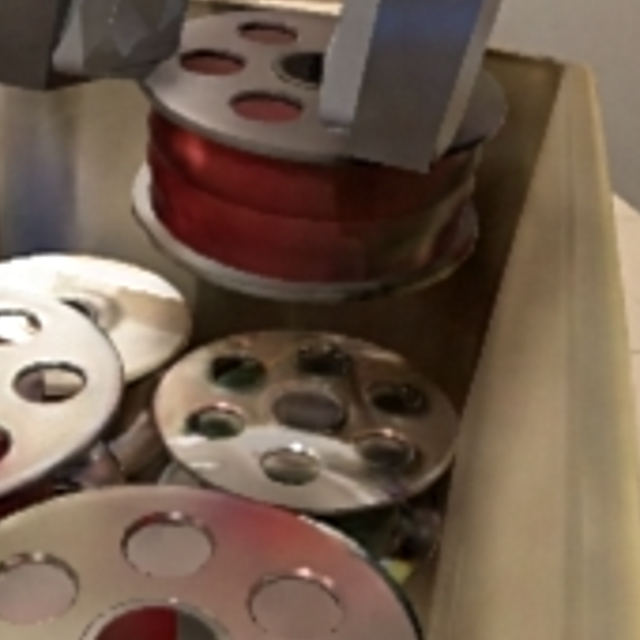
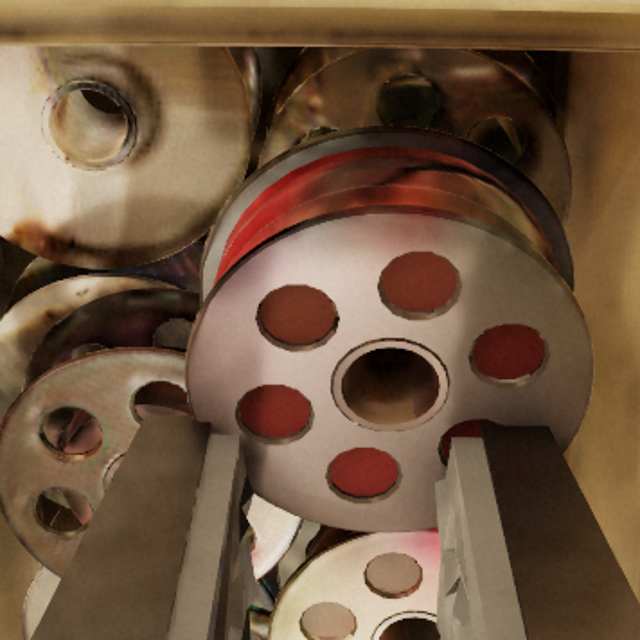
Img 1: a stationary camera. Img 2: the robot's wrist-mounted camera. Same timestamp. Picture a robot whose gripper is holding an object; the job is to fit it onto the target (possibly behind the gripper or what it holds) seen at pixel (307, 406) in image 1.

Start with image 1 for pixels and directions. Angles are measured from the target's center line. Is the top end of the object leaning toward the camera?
Yes

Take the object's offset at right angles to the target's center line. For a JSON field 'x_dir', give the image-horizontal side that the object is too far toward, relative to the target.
left

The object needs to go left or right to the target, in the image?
Right

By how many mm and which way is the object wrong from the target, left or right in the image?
2 mm left

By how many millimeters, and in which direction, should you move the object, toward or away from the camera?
1 mm toward the camera

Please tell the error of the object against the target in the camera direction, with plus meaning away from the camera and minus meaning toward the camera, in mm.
+1 mm
